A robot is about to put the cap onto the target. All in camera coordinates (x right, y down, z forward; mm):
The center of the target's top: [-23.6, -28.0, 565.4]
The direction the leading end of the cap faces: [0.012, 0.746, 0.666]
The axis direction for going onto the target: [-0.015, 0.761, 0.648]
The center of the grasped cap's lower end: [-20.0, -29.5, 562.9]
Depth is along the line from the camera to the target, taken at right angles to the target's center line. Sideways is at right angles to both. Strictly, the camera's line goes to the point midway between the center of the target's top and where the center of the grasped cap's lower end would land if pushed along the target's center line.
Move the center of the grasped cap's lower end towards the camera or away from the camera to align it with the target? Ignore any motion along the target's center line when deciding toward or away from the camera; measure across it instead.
Away
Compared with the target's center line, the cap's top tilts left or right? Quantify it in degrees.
Left, 2°
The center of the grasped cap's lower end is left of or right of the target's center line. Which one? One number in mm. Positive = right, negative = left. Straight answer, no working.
+3.6
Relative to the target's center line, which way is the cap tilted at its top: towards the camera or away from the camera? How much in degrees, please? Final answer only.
Towards, 1°
